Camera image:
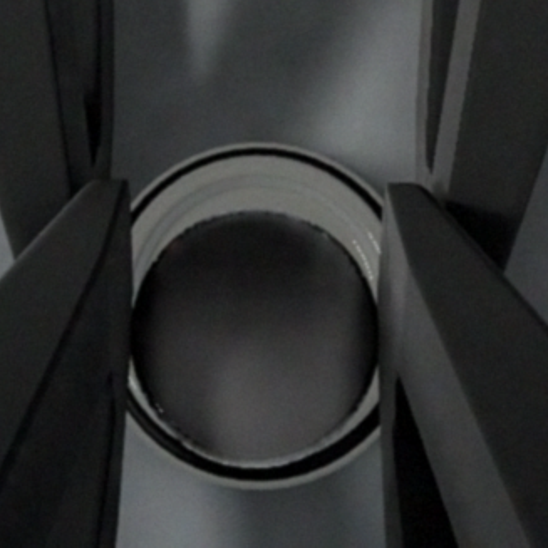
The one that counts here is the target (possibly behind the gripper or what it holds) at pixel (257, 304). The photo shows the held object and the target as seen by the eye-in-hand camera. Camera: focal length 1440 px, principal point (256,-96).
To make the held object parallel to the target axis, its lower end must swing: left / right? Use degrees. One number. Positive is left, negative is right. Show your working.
Lower end at (254,336)
10 mm back along its center line: (255,317)
If it were straight, that would be at (253,330)
The difference has a component of 1.9 px right
At about 13.35 px/mm, that's 1.9 / 13.35 = 0.1 mm
Its back end leans asin(0.1 / 10) = 1° that way, so its lower end points left
Final answer: -1
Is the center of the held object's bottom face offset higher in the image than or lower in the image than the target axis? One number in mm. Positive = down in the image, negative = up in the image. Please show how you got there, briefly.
Lower end at (254,336), target at (257,304)
Gap along the axis ≈ 3.3 mm
Pushed straight on, it lands at (255,338)
Its miss has a component of 34.5 px down in the image
Scale that way ≈ 12.4 px/mm
Offset = 34.5 / 12.4 = 2.8 mm
Final answer: 2.8
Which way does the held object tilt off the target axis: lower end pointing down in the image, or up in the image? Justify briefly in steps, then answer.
Lower end at (254,336)
10 mm back along its center line: (255,317)
If it were straight, that would be at (253,330)
The difference has a component of 12.6 px up in the image
At about 13.89 px/mm, that's 12.6 / 13.89 = 0.9 mm
Its back end leans asin(0.9 / 10) = 5° that way, so its lower end points down in the image
Final answer: down
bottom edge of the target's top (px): (257,465)
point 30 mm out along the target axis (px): (254,272)
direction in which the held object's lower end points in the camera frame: [-0.01, 0.41, 0.91]
